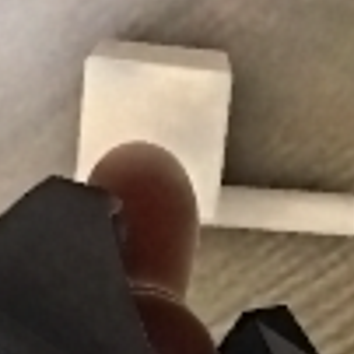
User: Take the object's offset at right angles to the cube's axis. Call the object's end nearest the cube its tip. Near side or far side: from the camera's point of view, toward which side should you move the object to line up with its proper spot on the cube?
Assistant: Near side
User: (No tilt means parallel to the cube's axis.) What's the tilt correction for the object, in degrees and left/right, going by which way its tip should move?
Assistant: 3.5° right
